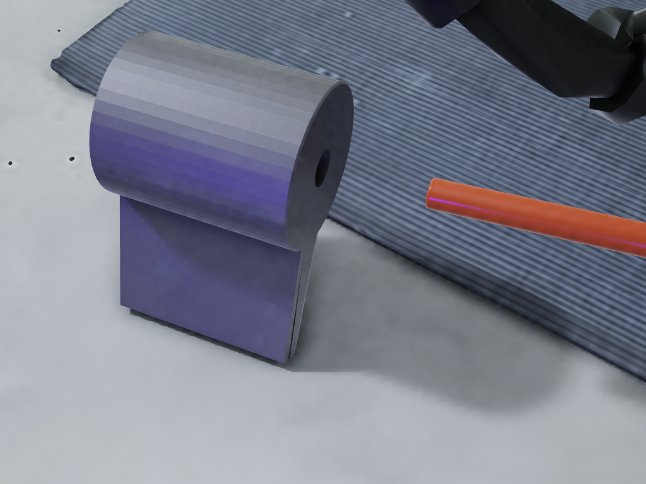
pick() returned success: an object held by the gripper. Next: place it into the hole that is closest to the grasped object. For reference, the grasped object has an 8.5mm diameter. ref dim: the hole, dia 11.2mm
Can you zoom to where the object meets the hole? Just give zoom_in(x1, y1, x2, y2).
zoom_in(300, 40, 610, 350)
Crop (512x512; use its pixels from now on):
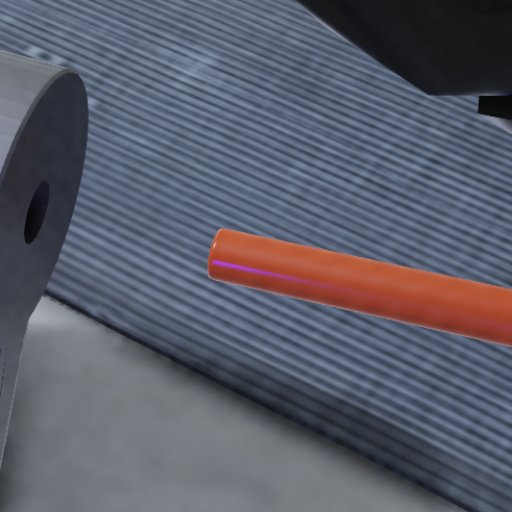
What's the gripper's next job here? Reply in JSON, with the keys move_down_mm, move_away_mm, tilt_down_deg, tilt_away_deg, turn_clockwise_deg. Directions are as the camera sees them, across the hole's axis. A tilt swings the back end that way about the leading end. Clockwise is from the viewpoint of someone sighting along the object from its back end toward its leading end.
{"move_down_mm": 1.8, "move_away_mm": 1.8, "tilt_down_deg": 4, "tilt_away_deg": 7, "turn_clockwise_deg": 0}
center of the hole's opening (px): [37, 212]
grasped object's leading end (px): [216, 253]
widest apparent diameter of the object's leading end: 52 px
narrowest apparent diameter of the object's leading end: 13 px
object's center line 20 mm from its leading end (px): [337, 279]
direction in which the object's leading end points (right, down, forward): [-0.91, -0.23, 0.36]
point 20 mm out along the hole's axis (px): [148, 245]
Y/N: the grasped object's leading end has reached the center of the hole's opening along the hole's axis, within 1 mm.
no
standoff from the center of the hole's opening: 31.4 mm
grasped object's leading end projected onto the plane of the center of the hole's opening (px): [37, 201]
